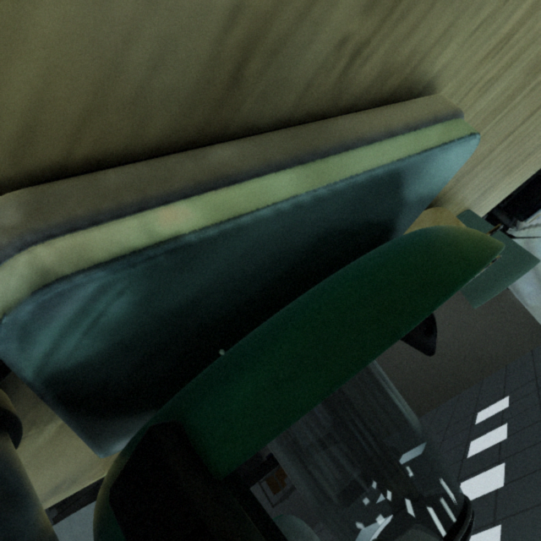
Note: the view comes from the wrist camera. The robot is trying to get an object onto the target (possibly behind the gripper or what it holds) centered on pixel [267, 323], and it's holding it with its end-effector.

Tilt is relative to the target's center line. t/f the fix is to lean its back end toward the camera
true
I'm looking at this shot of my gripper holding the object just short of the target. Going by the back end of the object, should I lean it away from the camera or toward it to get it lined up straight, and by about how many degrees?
Toward the camera, 3°
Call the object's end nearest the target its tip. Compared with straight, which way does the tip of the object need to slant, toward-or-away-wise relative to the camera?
Away from the camera
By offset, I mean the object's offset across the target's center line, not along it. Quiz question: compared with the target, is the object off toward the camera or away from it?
Away from it
